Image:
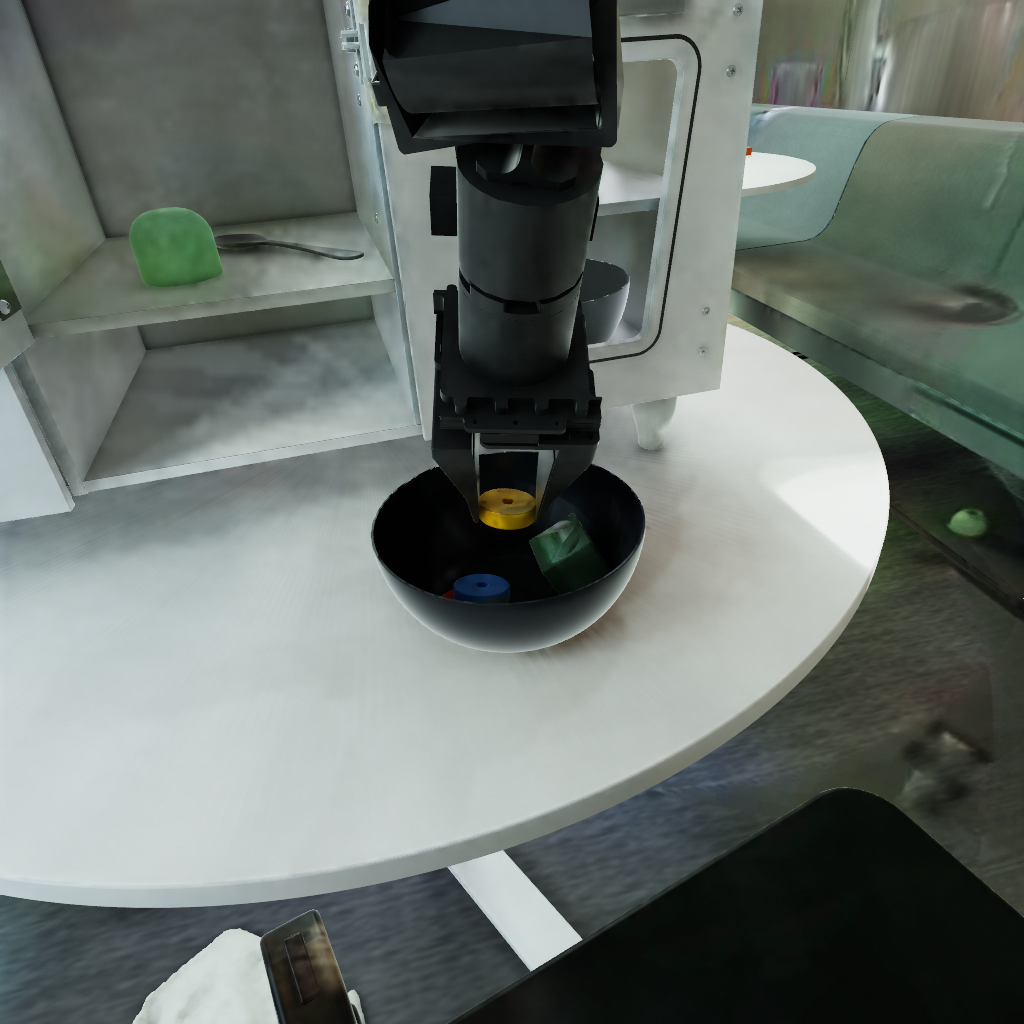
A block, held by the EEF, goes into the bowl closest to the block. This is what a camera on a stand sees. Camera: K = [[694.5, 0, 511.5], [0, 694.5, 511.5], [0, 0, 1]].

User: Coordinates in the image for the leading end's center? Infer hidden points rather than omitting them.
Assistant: (506, 515)

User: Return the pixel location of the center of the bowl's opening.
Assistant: (507, 515)

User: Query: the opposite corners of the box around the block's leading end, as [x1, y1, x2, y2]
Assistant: [477, 502, 535, 530]

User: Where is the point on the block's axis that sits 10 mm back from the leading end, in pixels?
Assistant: (507, 501)

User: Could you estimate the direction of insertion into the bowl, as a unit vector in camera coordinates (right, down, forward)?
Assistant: [0.05, 0.84, 0.55]

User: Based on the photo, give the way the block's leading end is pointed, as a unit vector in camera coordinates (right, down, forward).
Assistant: [-0.07, 0.88, 0.48]

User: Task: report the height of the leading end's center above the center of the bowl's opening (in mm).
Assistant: 5

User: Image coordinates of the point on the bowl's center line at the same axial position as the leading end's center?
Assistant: (507, 508)

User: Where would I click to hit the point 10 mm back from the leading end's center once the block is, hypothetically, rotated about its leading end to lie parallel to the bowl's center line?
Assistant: (505, 502)

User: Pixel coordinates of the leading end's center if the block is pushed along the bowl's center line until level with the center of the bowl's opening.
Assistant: (507, 522)

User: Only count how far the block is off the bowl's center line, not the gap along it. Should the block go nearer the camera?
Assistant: No

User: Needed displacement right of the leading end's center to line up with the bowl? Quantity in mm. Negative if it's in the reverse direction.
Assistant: 1

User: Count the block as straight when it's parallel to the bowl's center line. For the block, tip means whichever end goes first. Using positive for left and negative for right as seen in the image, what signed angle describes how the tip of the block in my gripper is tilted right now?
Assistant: 7°

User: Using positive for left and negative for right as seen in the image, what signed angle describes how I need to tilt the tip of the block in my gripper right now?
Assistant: -7°

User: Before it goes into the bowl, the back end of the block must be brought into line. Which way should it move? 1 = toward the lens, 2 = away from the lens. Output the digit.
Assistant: 1
